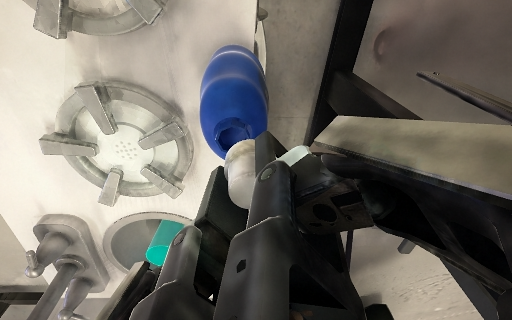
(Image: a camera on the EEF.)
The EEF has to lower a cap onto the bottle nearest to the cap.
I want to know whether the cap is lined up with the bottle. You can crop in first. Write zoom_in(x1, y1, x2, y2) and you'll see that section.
zoom_in(200, 90, 330, 220)
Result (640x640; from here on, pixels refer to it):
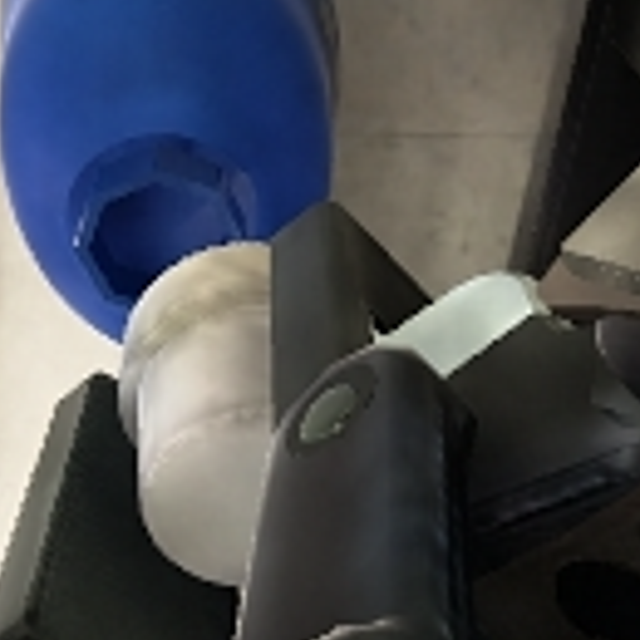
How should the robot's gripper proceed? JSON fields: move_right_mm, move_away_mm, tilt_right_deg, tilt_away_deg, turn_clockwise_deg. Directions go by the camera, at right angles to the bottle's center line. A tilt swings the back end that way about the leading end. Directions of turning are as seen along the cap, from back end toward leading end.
{"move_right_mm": -9.7, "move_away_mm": 2.3, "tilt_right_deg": 0, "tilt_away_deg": 1, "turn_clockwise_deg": 0}
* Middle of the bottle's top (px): [160, 247]
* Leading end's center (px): [250, 352]
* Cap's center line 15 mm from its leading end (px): [254, 445]
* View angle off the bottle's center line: 29°
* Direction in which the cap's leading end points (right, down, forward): [-0.04, -0.54, 0.84]
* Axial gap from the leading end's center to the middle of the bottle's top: 24.8 mm
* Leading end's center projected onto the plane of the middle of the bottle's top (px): [244, 231]
